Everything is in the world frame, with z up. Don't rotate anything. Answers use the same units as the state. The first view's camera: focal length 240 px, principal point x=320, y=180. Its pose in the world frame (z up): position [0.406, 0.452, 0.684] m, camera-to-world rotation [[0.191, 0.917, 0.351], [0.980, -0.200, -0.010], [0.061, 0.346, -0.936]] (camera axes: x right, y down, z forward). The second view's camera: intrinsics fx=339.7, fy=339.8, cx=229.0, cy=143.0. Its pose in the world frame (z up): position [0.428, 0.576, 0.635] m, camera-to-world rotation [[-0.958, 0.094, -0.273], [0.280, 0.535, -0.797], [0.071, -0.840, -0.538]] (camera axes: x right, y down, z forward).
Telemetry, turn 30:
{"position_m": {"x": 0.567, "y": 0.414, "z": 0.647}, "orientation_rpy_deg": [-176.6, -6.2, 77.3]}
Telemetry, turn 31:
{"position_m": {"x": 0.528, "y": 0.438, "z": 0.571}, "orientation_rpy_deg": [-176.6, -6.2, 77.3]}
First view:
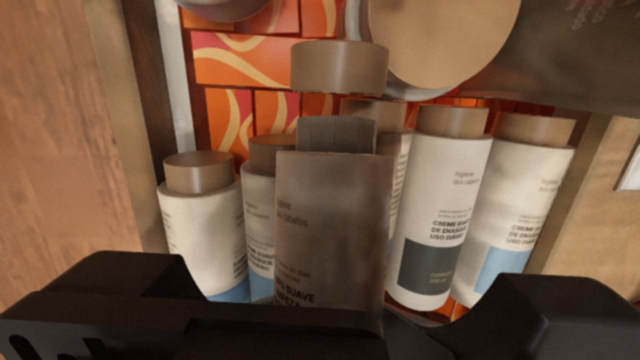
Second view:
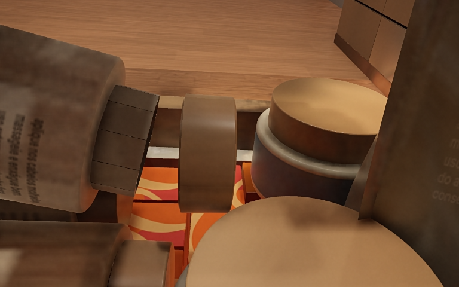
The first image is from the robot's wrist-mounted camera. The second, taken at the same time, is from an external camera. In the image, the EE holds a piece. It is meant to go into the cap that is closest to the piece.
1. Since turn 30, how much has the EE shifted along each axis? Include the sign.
{"x": -0.039, "y": 0.024, "z": -0.076}
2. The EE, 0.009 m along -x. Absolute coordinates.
{"x": 0.519, "y": 0.438, "z": 0.571}
